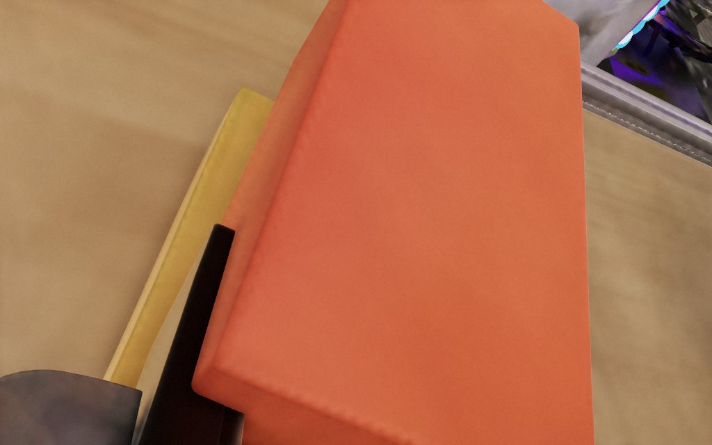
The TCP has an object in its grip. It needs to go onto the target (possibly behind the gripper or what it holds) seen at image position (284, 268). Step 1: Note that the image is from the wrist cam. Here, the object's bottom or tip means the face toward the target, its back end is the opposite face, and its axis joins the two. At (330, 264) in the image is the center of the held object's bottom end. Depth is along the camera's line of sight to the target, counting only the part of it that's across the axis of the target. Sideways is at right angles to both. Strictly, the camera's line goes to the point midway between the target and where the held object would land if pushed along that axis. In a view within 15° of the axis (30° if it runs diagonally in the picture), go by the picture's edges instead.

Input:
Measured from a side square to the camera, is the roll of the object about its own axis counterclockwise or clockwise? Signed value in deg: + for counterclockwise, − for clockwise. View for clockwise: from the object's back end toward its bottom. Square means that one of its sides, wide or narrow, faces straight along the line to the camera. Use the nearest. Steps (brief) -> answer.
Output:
Across its bottom, its midline runs from (224, 213) to (426, 310)
Square to the camera, that would run from (248, 183) to (412, 345)
So it's rolled about 24° counterclockwise
=> 24
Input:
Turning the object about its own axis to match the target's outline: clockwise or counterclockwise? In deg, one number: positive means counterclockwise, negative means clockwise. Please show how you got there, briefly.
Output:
Across its bottom, its midline runs from (224, 213) to (426, 310)
Matched to the target, that would run from (223, 216) to (426, 307)
So it's rolled about 2° clockwise
=> 2
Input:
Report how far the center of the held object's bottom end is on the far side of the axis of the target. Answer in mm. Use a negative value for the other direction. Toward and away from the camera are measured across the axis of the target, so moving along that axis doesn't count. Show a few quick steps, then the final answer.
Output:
Bottom at (330, 264), target at (284, 268)
Gap along the axis ≈ 10.2 mm
Pushed straight on, it lands at (303, 289)
Its miss has a component of 2.0 px towards the camera
Scale that way ≈ 4.81 px/mm
Offset = 2.0 / 4.81 = 0.4 mm
=> -0.4
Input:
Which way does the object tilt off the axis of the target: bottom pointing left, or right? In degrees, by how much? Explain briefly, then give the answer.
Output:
Bottom at (330, 264)
30 mm back along its center line: (435, 157)
If it were straight, that would be at (439, 159)
The difference has a component of 4.0 px left
At about 8.07 px/mm, that's 4.0 / 8.07 = 0.5 mm
Its back end leans asin(0.5 / 30) = 1° that way, so its bottom points right
=> Right, 1°
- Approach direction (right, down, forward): [-0.48, 0.48, 0.73]
